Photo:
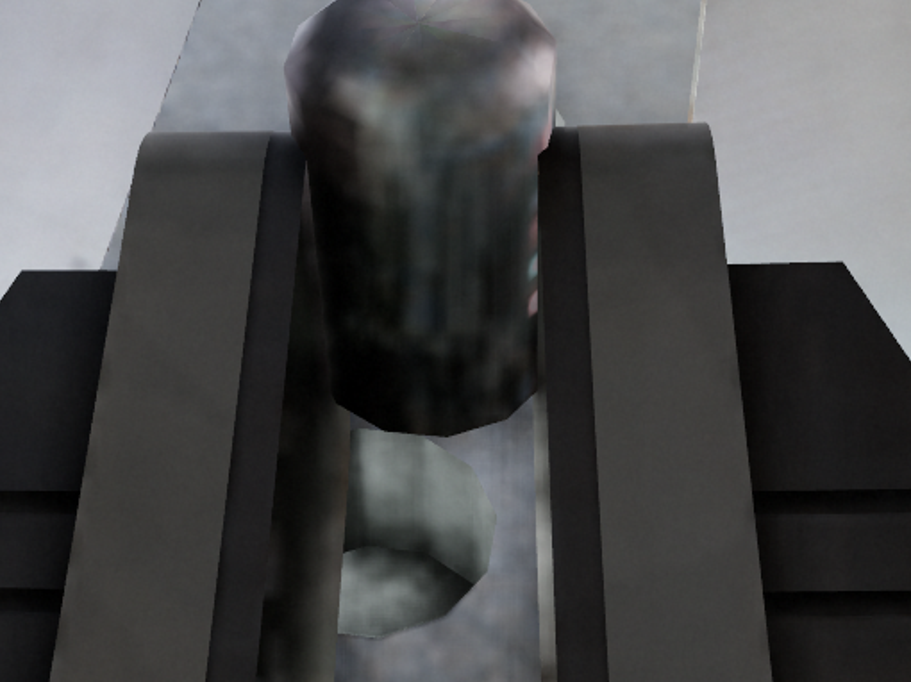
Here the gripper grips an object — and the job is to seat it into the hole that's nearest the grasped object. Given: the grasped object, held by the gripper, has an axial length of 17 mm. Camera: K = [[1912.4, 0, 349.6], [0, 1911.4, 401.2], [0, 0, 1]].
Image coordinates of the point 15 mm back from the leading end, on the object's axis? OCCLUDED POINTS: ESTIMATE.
(420, 70)
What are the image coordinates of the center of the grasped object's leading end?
(434, 351)
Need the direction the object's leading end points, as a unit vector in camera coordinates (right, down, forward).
[0.07, 0.69, 0.72]
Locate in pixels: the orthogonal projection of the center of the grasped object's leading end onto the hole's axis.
(353, 355)
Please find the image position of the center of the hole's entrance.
(367, 528)
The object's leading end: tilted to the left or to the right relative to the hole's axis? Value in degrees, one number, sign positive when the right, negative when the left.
0.6
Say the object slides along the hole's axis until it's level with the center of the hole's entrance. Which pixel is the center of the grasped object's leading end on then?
(440, 524)
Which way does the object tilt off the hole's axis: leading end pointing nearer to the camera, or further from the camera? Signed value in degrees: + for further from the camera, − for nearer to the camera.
-4.0
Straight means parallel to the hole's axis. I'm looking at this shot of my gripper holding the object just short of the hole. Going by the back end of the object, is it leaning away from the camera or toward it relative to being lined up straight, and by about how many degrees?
Away from the camera, 4.0°
